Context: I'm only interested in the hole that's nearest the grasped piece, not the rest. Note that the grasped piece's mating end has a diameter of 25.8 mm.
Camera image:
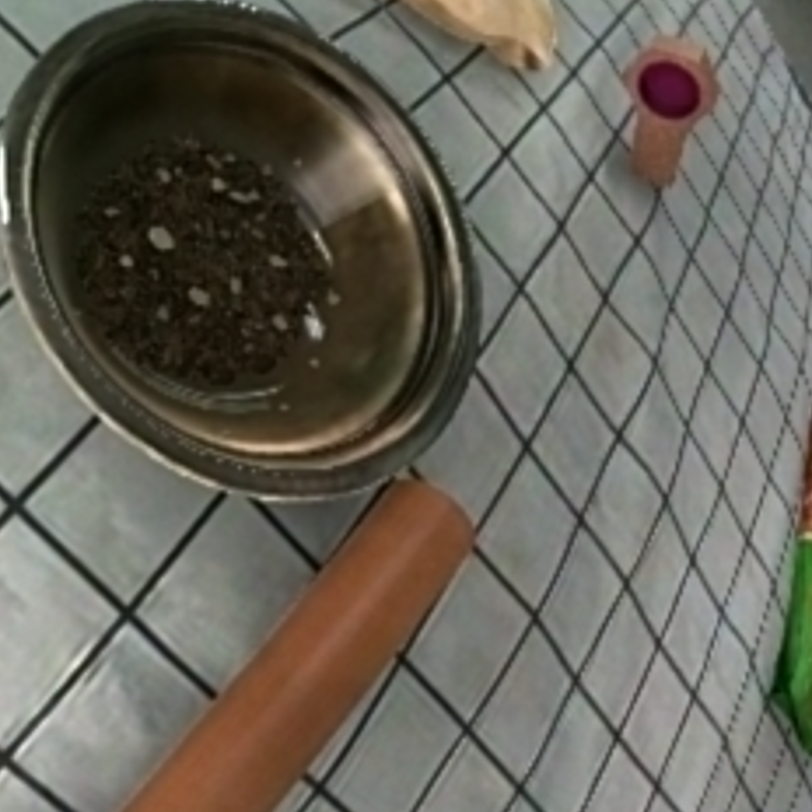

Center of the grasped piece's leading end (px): x=433, y=515
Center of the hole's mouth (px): x=668, y=90
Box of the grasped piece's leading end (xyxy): [390, 477, 477, 551]
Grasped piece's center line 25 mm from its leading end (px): x=377, y=588
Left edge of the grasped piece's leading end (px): x=391, y=485
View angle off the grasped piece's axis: 61 degrees

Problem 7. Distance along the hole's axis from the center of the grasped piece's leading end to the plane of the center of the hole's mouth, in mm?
Hard to tell at this size: about 241 to 282 mm. A closer look would help.
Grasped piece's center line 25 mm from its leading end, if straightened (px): x=387, y=594
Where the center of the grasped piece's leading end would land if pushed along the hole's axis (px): x=653, y=85
